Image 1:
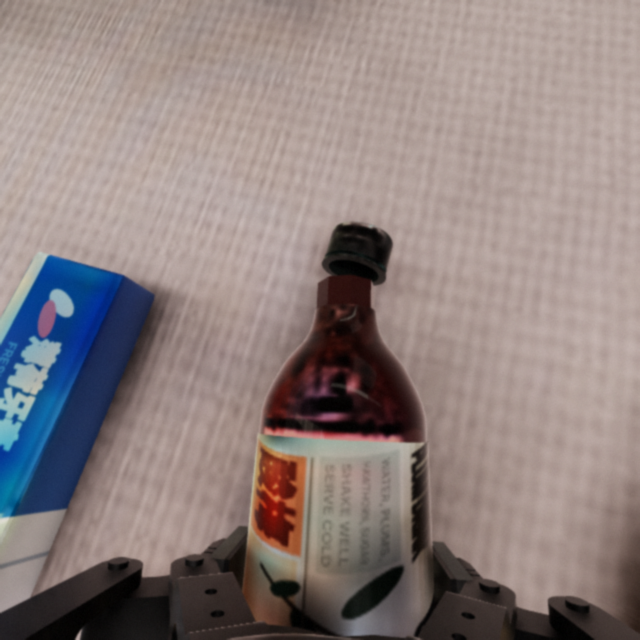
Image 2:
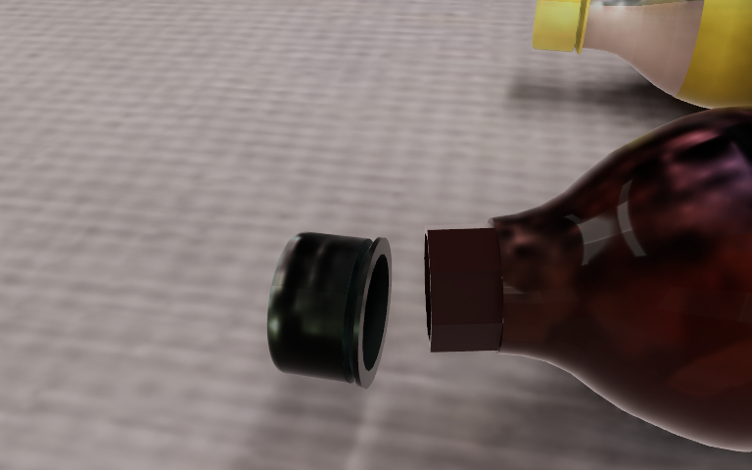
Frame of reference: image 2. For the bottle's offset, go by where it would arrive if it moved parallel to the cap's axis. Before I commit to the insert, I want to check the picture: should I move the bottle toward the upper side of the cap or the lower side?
Move it toward the lower side in the picture.
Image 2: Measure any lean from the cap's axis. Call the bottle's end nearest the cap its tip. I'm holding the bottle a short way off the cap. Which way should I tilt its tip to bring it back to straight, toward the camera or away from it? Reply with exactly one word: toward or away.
away
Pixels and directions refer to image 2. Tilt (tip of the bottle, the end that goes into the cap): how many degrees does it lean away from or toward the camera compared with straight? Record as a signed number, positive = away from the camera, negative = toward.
-9°
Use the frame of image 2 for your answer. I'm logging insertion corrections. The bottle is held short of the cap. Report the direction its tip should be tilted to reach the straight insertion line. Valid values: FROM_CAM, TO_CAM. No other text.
FROM_CAM
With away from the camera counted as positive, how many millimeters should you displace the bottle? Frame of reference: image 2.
7 mm
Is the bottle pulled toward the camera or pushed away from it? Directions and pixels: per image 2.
pulled
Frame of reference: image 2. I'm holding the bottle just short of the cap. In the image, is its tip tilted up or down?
Down
